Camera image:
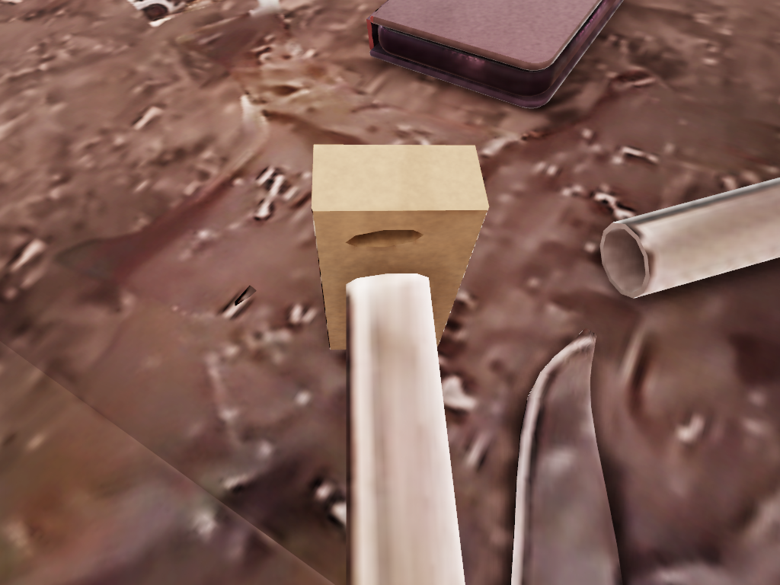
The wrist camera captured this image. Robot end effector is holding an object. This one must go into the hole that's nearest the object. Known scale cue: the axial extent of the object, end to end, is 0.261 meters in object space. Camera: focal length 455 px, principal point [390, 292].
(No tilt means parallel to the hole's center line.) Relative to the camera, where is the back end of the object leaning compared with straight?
Toward the camera
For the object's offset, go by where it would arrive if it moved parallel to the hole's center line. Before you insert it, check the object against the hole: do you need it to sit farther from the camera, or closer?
Farther
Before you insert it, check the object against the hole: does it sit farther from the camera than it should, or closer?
Closer
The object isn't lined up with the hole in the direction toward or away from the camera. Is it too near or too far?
Too near
